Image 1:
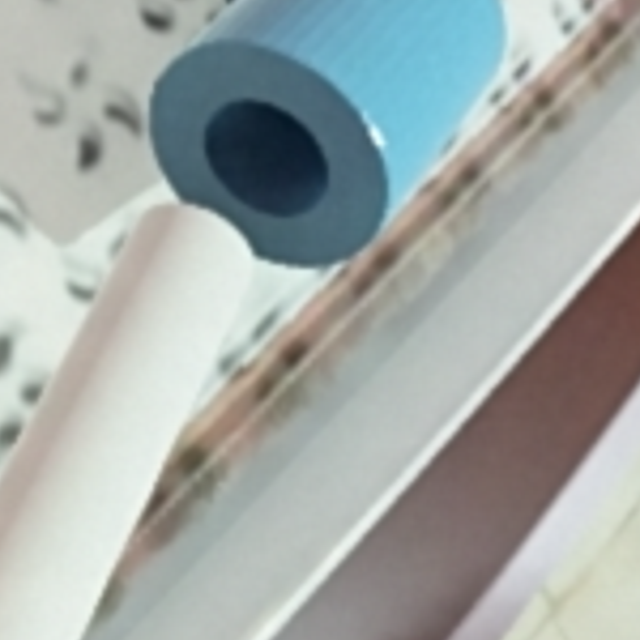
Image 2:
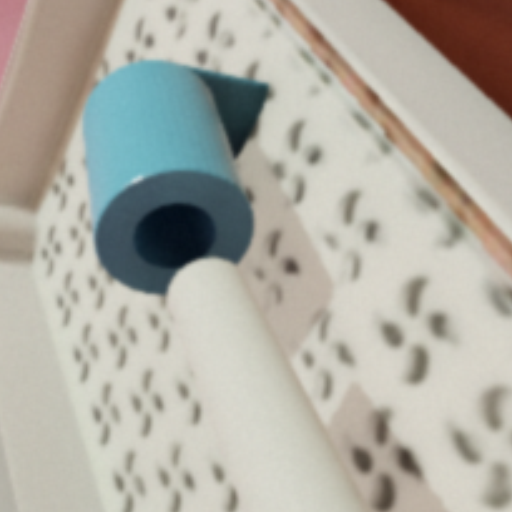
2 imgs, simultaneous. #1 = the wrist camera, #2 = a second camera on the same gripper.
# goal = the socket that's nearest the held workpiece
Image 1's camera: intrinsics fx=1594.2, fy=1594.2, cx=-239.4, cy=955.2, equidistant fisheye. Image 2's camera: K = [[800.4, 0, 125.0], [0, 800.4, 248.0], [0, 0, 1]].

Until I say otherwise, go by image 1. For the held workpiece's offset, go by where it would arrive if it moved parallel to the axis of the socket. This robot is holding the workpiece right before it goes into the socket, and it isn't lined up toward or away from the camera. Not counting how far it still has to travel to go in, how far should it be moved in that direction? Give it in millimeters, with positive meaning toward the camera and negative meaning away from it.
+3.6 mm
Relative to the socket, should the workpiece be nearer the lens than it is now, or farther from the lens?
Nearer
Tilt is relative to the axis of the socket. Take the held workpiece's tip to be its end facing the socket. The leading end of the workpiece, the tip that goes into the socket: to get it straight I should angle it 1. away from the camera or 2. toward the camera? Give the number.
1
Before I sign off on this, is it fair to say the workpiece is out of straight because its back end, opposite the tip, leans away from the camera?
Yes
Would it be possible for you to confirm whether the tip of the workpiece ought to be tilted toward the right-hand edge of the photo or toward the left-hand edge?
It ought to be tilted toward the right-hand edge.
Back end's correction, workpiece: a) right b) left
b
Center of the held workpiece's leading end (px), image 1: [193, 250]
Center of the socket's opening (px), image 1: [265, 159]
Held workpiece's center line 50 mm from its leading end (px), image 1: [32, 567]
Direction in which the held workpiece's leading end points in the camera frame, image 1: [0.46, -0.87, 0.20]
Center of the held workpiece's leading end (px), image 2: [206, 292]
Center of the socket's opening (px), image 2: [174, 236]
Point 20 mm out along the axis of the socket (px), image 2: [189, 302]
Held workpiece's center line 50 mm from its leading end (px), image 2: [294, 487]
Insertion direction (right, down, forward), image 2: [-0.09, -0.64, 0.77]
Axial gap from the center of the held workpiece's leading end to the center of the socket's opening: 17.9 mm
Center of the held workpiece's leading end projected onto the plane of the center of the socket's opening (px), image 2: [192, 234]
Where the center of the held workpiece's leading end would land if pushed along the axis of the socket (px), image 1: [255, 178]
